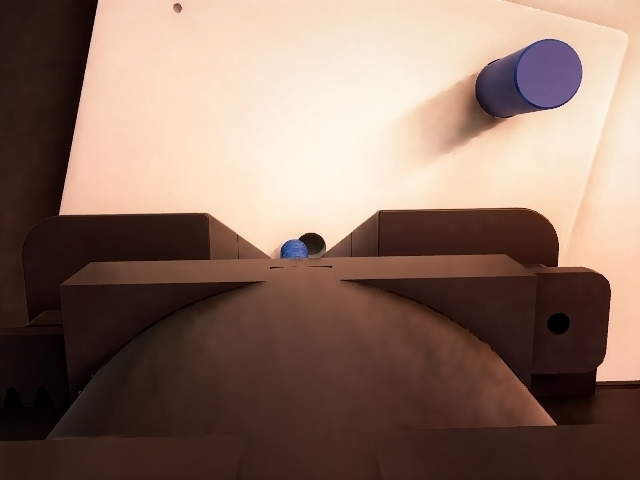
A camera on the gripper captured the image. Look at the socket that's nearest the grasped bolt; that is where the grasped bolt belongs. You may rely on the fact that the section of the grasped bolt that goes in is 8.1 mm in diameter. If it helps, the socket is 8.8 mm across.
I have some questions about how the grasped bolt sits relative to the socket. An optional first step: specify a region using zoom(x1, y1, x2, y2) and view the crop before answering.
zoom(220, 220, 340, 340)
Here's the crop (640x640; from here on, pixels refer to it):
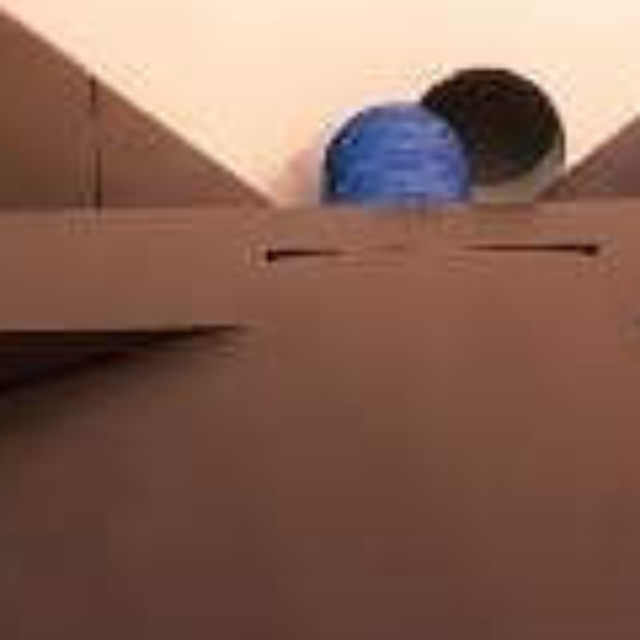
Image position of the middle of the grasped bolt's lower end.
(395, 171)
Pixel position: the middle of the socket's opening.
(484, 148)
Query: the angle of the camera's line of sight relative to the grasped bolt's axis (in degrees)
20
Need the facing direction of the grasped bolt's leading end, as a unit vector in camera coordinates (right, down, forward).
[-0.06, -0.33, 0.94]
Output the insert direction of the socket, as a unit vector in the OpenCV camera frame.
[0.00, -0.14, 0.99]
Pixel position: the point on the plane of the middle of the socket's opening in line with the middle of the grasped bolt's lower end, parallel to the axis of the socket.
(396, 166)
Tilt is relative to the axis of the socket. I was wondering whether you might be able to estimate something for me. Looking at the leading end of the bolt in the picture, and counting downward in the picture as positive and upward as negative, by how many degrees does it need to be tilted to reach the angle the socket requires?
+11°
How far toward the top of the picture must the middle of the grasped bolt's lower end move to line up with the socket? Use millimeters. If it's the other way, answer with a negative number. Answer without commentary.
1
